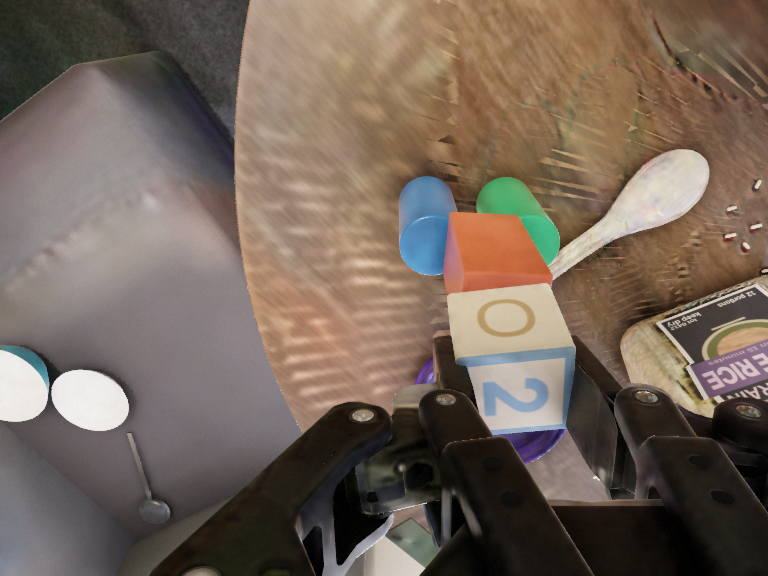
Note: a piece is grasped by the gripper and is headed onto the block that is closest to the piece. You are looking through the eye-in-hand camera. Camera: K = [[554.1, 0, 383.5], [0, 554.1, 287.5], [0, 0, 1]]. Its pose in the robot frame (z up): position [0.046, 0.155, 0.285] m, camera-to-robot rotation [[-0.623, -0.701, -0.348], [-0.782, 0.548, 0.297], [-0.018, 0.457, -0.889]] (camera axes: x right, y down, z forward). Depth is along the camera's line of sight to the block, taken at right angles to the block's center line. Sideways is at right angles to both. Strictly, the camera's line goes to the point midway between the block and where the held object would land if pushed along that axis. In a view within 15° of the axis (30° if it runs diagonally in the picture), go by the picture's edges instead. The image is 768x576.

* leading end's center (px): (498, 326)
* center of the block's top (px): (503, 312)
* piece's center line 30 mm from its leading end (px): (516, 395)
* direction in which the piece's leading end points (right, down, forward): [0.02, -0.56, 0.83]
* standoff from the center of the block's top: 0.015 m
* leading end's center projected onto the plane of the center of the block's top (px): (491, 303)
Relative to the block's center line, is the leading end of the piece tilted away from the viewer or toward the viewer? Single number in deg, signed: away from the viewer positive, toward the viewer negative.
-6
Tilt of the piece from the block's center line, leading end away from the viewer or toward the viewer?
toward
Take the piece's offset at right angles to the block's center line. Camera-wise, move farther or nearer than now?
Farther
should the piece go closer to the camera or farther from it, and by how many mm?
farther from the camera, 5 mm
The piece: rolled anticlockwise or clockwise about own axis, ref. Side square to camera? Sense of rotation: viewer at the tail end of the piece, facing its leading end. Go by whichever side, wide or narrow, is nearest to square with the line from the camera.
clockwise
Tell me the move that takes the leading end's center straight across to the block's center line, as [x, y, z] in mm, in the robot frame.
[-5.3, -1.4, 0.0]
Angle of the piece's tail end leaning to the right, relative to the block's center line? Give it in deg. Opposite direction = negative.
-2
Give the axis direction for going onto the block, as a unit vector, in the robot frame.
[0.00, 0.00, -1.00]
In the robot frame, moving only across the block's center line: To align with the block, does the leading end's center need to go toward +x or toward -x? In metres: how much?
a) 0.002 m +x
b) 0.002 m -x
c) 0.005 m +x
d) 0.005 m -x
d
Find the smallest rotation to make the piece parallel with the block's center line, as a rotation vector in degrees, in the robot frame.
[4, 5, 0]
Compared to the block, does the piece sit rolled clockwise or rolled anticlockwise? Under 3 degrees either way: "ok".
anticlockwise
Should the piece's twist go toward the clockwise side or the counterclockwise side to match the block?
clockwise
